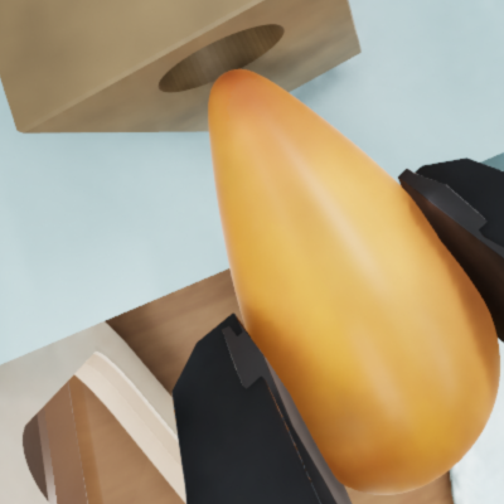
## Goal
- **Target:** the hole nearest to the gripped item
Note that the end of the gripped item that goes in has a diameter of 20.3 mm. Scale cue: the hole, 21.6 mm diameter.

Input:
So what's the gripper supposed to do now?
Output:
Swing the gripped item's rear end 4.9° left, pivoting on its leading end. Shift the gripped item 0.9 mm right and 4.0 mm toward the camera. Then slide it straight in.
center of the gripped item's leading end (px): (224, 73)
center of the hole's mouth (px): (223, 59)
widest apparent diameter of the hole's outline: 138 px
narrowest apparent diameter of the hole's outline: 36 px
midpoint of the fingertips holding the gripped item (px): (348, 289)
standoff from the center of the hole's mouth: 1.1 mm
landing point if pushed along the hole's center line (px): (221, 67)
